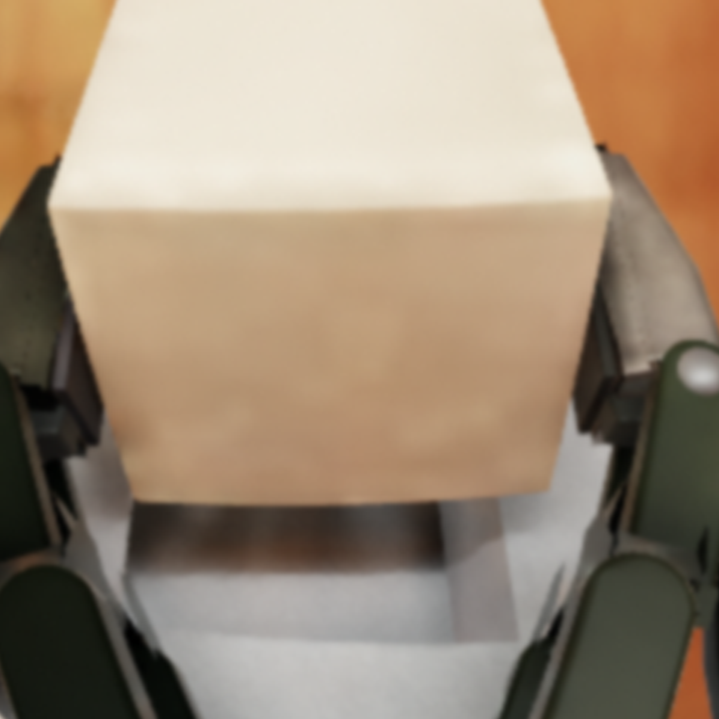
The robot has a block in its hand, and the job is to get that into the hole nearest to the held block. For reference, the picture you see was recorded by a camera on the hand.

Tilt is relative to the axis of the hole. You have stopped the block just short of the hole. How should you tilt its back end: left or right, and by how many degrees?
Right, 12.8°
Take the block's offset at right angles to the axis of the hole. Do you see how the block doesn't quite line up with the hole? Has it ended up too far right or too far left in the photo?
It's ended up too far left.
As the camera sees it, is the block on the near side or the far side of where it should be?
the far side
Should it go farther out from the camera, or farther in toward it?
Farther in toward the camera, 12.2 mm.
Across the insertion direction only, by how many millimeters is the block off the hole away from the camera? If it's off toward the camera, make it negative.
+12.2 mm
